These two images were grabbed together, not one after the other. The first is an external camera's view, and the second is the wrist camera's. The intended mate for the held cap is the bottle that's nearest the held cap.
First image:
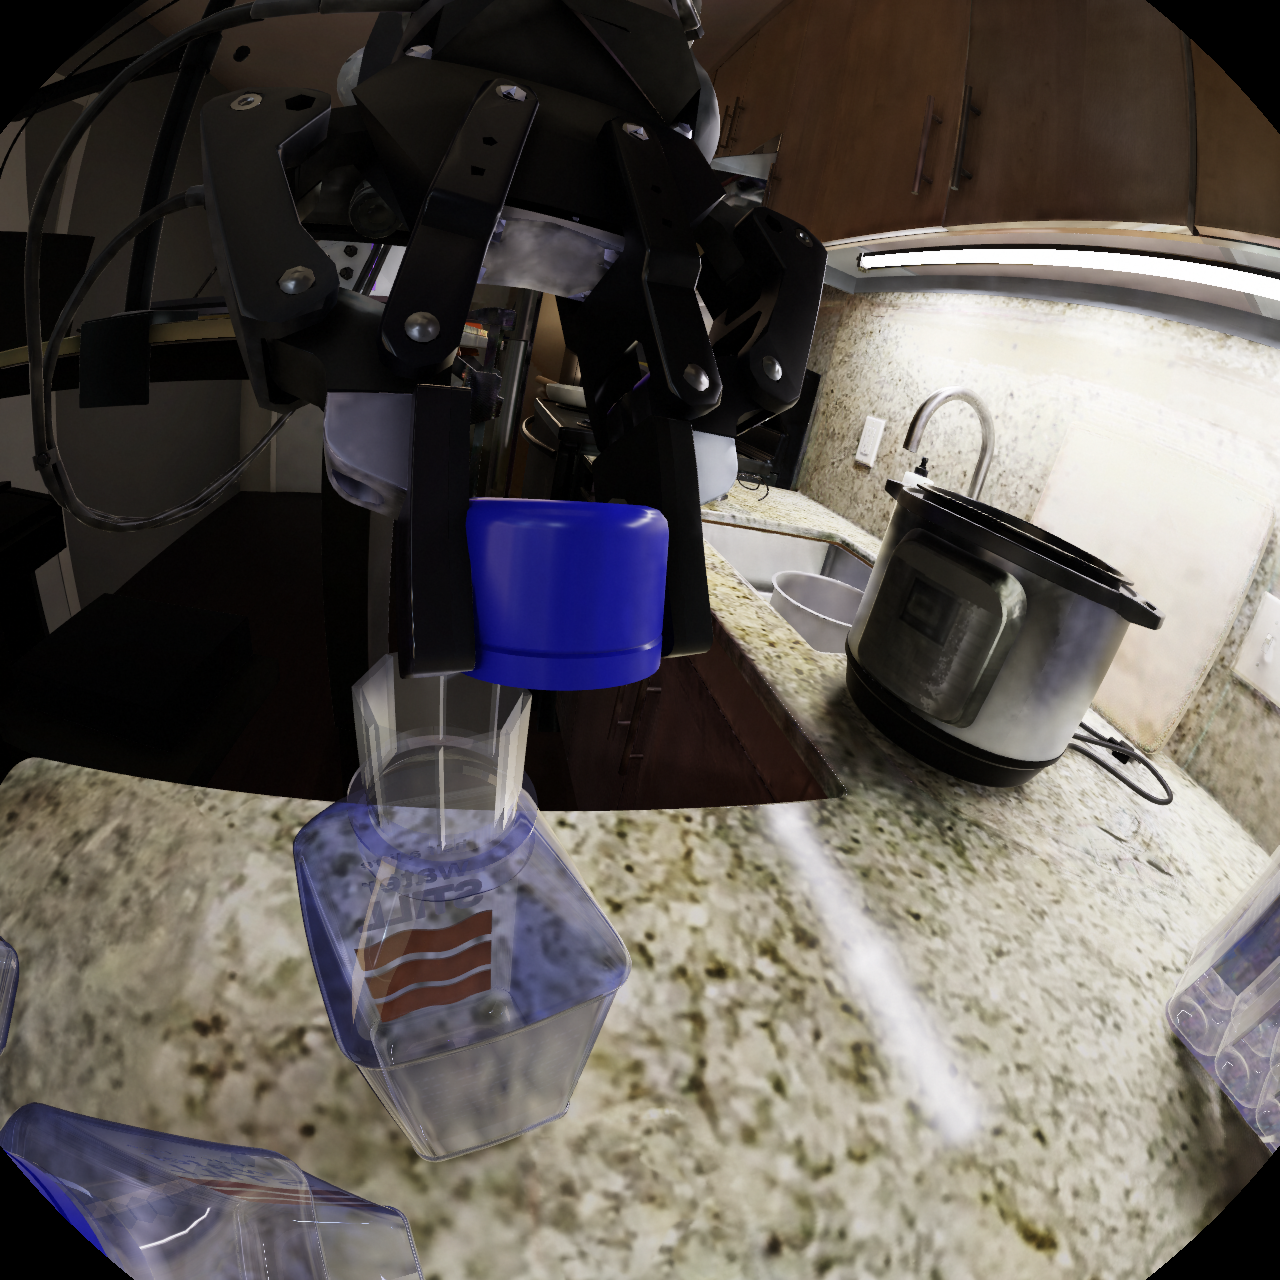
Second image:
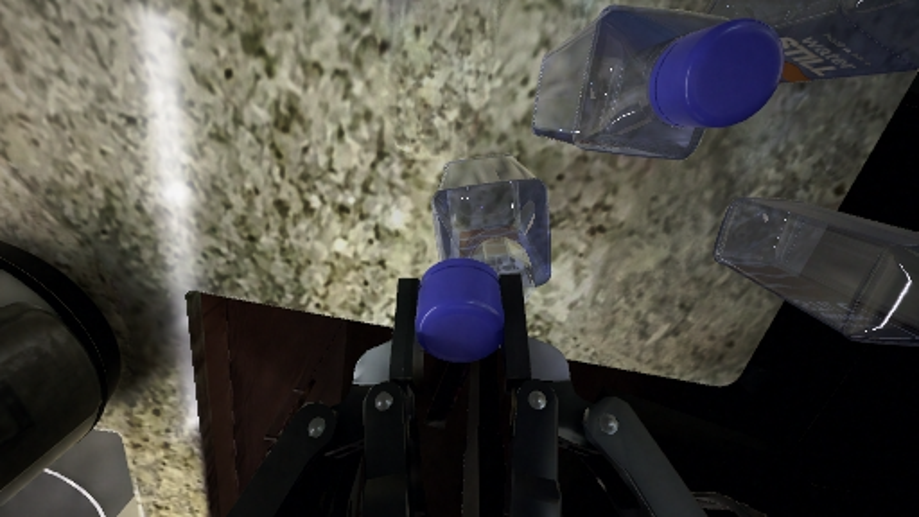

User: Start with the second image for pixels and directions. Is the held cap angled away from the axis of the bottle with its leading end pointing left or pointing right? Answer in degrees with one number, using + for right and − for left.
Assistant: 1
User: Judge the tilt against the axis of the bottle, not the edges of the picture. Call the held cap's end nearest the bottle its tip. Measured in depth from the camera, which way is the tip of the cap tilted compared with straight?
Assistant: Toward the camera
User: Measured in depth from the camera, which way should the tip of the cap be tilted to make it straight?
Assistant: Away from the camera
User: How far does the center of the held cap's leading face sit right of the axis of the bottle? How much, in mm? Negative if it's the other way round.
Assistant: -16.5
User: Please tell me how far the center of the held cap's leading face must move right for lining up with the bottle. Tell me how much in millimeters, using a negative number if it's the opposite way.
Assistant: 16.5
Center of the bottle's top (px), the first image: x=441, y=690
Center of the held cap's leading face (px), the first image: x=552, y=654
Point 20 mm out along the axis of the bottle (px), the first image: x=447, y=559
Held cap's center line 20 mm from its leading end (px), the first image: x=559, y=518
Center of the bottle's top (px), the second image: x=503, y=284
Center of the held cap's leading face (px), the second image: x=460, y=290
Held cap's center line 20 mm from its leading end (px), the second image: x=460, y=331
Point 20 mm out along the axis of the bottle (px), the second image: x=509, y=310
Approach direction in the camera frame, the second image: [0.01, -0.37, 0.93]
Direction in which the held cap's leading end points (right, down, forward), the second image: [0.00, -0.60, 0.80]
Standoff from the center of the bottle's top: 4.8 mm
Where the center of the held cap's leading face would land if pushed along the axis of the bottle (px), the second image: x=460, y=285
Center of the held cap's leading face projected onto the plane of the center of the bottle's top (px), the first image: x=549, y=681
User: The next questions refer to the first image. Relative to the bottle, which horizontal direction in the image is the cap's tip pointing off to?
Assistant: Right
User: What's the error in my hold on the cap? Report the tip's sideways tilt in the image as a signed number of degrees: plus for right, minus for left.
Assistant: 5°
